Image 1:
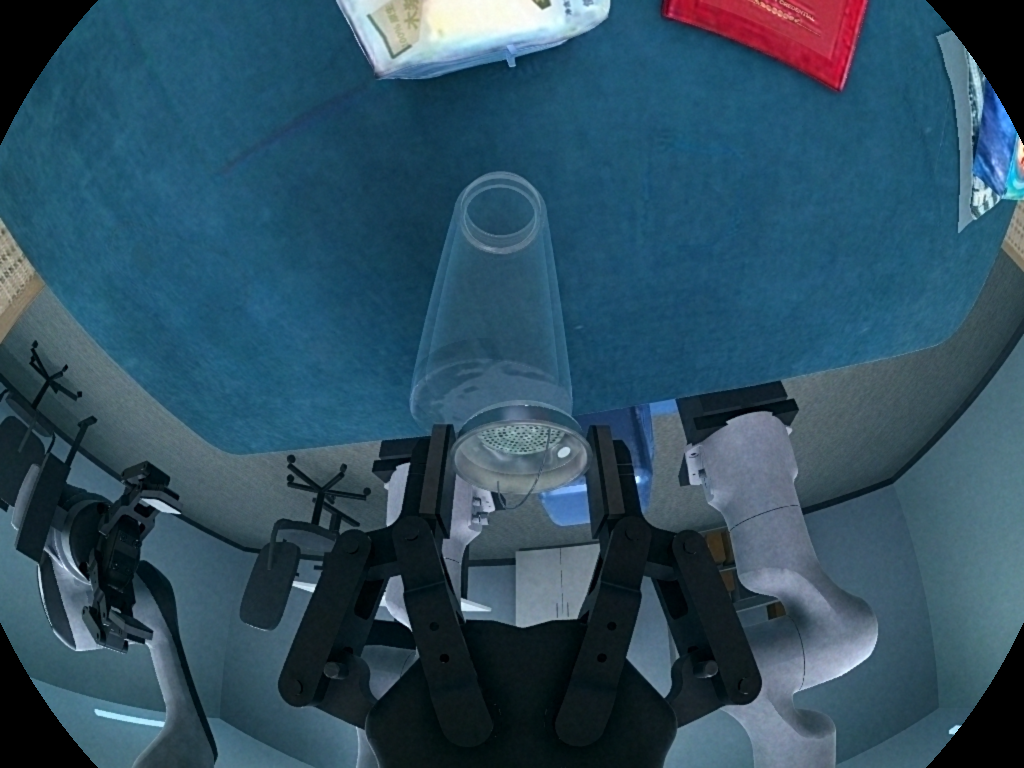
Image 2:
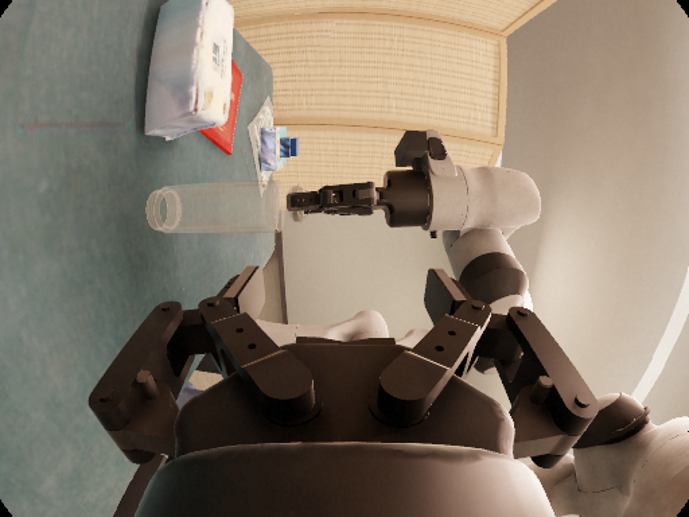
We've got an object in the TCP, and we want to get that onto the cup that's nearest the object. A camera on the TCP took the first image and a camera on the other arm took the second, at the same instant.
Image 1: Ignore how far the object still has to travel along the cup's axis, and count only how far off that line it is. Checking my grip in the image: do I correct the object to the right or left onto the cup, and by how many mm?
Left, 12 mm

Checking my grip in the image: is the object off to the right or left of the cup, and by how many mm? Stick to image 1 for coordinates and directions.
Right, 12 mm

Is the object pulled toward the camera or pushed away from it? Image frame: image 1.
pulled

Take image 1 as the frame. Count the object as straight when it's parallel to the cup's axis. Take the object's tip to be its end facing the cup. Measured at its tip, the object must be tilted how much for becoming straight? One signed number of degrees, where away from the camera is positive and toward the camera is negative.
-3°
